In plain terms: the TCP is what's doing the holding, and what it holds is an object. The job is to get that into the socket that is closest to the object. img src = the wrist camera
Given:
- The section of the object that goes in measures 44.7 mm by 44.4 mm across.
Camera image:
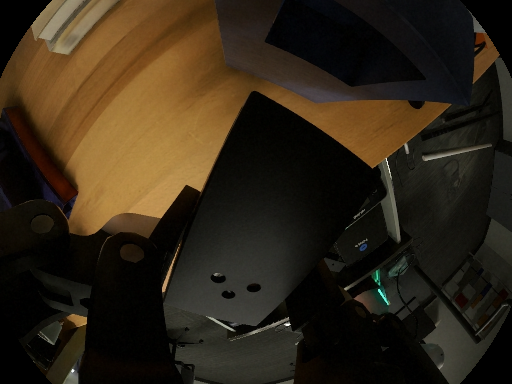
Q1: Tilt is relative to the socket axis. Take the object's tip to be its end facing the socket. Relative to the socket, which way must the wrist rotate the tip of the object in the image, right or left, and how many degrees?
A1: Left, 7 degrees
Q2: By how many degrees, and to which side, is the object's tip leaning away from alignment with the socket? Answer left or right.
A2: 7 degrees, right
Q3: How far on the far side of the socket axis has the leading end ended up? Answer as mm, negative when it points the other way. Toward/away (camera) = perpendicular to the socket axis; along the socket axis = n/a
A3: -1
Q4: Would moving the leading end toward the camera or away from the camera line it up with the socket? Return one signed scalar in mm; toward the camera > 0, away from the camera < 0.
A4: -1
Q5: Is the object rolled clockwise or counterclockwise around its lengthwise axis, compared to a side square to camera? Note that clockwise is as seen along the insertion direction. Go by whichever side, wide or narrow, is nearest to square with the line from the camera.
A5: Clockwise
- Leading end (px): (304, 127)
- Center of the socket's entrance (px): (335, 49)
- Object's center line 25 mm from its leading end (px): (269, 186)
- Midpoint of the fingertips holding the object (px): (242, 230)
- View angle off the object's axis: 85 deg
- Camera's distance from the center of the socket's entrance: 8.1 cm
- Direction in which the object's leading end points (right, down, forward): [0.47, -0.82, -0.32]
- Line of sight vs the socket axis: 61 deg
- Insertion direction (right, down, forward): [0.36, -0.88, -0.32]
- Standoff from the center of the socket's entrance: 34 mm
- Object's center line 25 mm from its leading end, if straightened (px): (276, 190)
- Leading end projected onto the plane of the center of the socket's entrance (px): (335, 48)
